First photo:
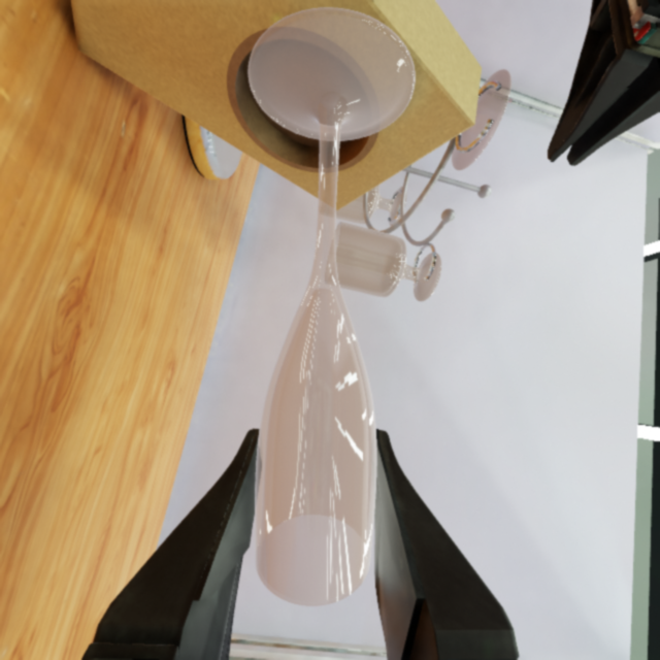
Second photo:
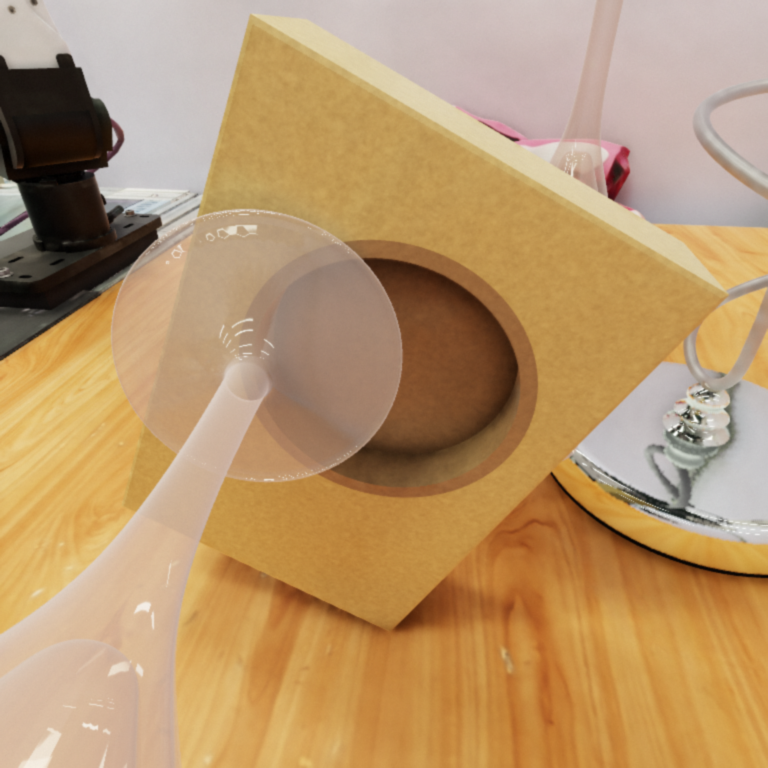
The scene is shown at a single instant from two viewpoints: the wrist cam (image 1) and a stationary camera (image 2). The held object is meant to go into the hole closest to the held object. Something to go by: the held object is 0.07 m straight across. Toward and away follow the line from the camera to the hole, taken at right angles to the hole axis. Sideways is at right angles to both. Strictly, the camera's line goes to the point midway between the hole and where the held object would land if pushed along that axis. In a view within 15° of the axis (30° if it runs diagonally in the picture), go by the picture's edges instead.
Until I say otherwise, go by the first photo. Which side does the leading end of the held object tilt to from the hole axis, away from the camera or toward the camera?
toward

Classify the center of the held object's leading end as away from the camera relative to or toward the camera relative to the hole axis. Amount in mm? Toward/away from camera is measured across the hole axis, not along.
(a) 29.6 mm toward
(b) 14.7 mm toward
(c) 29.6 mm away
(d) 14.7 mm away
a

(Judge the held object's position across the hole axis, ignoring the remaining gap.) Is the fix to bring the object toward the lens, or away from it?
Away from the lens, 29.6 mm.

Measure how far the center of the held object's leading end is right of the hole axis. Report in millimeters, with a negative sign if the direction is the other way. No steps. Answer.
9.1

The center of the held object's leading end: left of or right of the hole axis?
right

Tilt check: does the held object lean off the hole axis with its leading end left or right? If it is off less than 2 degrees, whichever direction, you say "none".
left

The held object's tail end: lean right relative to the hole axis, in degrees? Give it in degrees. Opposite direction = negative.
11.9

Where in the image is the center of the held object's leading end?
[331, 88]

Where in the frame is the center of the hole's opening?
[304, 117]

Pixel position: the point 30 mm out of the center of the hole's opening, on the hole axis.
[291, 166]

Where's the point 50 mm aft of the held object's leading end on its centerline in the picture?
[327, 205]

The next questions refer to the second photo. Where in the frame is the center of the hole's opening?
[381, 388]

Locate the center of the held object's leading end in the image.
[260, 357]

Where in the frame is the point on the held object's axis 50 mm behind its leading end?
[203, 463]

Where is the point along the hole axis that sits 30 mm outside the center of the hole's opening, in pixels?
[355, 462]

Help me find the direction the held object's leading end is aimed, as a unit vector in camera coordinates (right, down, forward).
[-0.03, -0.38, 0.92]

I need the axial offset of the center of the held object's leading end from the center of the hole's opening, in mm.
9.6 mm

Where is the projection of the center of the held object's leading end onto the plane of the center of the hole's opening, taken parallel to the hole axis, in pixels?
[274, 339]

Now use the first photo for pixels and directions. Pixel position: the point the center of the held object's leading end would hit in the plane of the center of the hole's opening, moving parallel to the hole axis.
[335, 70]
